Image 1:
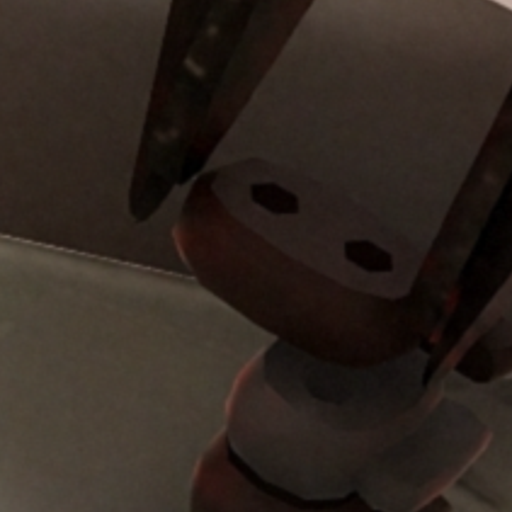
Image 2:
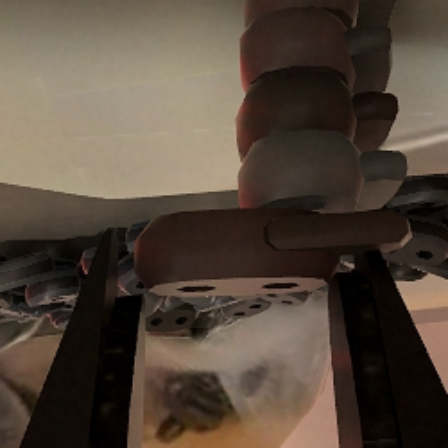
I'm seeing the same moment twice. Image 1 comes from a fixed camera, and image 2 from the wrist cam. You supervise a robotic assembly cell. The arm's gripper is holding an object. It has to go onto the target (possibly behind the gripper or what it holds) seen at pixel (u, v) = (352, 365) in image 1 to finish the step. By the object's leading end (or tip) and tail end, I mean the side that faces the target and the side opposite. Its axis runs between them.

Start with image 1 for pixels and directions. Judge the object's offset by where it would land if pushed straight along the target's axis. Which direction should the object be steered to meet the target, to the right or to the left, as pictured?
It should be steered to the right.
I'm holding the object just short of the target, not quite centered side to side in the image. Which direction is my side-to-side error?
Leftward.
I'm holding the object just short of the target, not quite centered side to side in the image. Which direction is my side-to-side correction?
Rightward.
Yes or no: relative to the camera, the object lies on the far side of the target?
Yes
